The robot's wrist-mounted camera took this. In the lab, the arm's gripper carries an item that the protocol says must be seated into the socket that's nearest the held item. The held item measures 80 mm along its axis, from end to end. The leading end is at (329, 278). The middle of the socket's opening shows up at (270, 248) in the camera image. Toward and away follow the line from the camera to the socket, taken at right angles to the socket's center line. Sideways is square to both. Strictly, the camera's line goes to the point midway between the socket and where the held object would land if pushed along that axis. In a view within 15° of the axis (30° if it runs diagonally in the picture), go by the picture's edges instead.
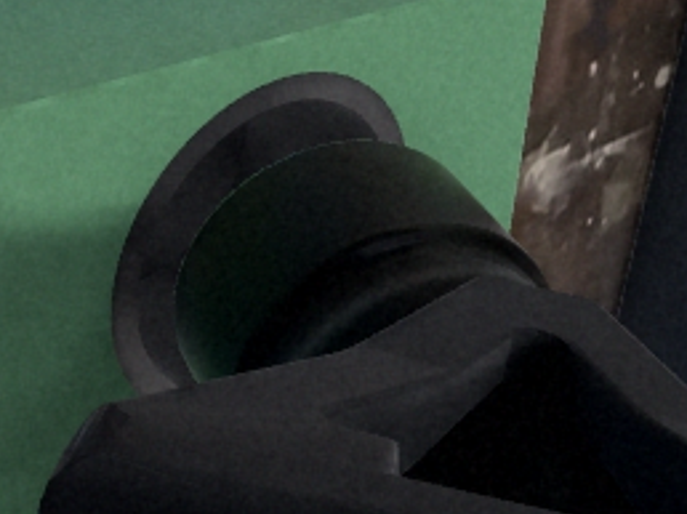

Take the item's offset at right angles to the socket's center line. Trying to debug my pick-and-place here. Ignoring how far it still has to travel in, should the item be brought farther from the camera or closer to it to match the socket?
Farther
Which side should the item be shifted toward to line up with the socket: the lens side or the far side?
the far side
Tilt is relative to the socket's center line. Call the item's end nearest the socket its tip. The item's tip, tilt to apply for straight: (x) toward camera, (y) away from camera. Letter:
x
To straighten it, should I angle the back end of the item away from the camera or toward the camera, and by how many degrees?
Away from the camera, 15 degrees
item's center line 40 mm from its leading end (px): (460, 463)
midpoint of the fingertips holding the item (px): (505, 465)
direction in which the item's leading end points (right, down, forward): [-0.40, -0.44, 0.80]
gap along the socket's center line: 14 mm
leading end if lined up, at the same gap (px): (339, 292)
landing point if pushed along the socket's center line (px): (260, 234)
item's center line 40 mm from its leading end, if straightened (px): (557, 422)
